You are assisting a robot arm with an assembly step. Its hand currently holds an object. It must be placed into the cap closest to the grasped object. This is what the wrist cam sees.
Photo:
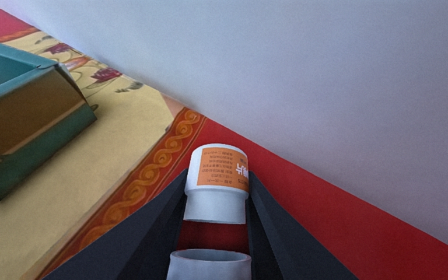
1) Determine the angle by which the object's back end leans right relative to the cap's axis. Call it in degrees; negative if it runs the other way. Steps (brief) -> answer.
Leading end at (214, 221)
30 mm back along its center line: (218, 172)
If it were straight, that would be at (218, 172)
The difference has a component of 0.3 px right
At about 1.42 px/mm, that's 0.3 / 1.42 = 0.2 mm
Its back end leans asin(0.2 / 30) = 0° that way
=> 0
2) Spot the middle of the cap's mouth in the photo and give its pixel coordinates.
(211, 254)
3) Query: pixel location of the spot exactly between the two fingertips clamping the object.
(218, 175)
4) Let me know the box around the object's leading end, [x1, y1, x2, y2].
[183, 219, 245, 224]
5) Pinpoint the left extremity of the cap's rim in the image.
(176, 252)
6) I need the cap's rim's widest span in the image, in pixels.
72 px
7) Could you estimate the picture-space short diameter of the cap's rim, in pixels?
11 px
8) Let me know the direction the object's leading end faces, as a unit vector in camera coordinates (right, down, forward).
[-0.05, 0.84, -0.55]
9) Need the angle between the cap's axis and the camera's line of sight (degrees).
83 degrees
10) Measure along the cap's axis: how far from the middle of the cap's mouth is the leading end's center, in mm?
14.9 mm
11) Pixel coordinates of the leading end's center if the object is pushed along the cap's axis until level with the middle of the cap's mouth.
(212, 254)
